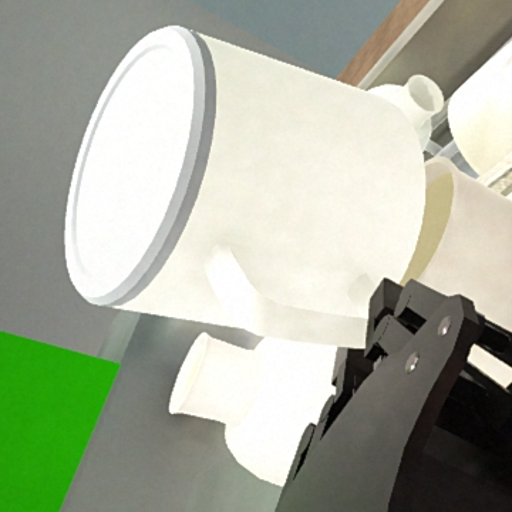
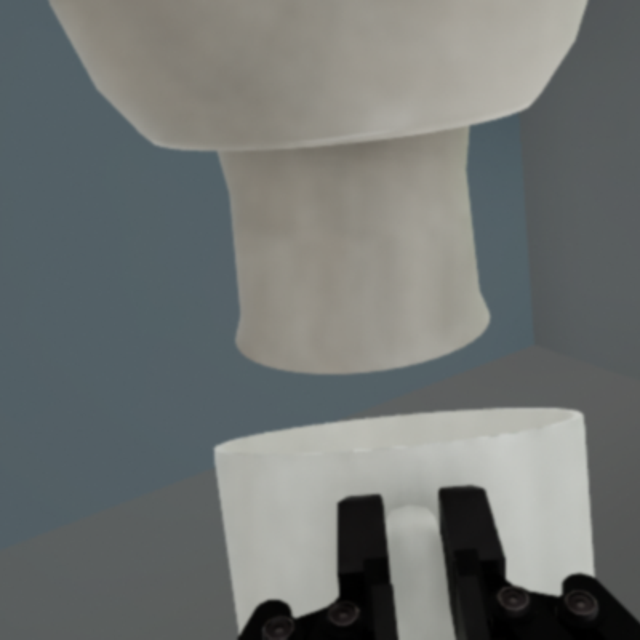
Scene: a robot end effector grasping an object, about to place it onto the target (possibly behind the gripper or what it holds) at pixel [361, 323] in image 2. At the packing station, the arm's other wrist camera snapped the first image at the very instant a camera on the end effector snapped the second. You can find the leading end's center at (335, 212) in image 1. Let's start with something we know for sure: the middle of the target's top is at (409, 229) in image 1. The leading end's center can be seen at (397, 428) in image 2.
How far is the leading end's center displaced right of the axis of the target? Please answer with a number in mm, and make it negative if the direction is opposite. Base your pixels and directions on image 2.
6.1
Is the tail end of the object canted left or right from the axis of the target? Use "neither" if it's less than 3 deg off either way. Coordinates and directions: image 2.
neither
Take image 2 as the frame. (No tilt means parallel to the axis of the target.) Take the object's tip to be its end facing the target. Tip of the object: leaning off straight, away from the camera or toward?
Away
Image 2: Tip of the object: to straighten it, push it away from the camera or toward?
Toward
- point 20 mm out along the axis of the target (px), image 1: (364, 208)
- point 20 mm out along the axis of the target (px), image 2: (369, 399)
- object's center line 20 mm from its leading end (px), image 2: (405, 512)
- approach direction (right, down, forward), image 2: [-0.10, -0.98, -0.18]
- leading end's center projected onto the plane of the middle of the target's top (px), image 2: (386, 320)
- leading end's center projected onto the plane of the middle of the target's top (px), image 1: (401, 241)
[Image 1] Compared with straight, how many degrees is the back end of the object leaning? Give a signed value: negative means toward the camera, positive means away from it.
-20°
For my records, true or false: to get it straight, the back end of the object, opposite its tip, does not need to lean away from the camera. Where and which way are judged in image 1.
False
